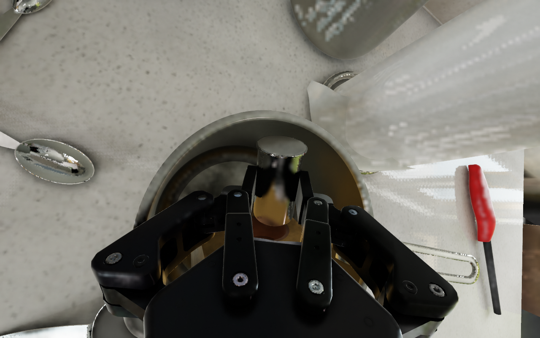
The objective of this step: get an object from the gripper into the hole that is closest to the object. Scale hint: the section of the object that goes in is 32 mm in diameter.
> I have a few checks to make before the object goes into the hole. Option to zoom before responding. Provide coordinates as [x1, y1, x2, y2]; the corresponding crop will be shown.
[210, 100, 380, 270]
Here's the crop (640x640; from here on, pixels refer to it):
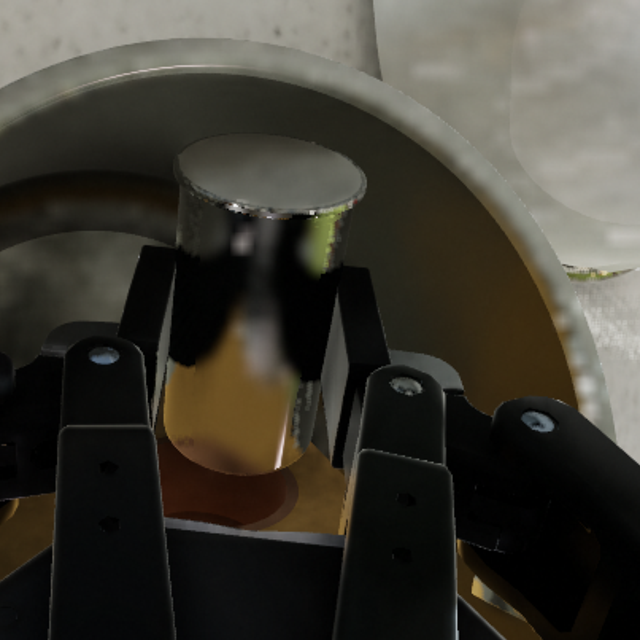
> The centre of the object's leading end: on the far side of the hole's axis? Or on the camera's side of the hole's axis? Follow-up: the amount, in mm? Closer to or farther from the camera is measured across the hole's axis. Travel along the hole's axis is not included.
8.3 mm to the far side
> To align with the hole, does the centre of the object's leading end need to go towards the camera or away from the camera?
Towards
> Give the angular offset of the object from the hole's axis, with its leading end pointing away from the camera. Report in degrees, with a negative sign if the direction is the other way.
+12
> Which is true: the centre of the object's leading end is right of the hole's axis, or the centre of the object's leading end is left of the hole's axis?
Right
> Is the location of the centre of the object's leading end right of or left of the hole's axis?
Right
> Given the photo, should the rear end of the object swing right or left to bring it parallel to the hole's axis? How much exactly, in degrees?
0 degrees
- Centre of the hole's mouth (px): (208,479)
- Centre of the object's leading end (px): (237,425)
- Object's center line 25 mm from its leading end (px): (249,328)
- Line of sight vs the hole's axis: 58 degrees
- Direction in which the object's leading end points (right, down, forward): [-0.09, 0.87, 0.49]
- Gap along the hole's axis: 8.9 mm
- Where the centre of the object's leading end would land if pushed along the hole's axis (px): (233,461)
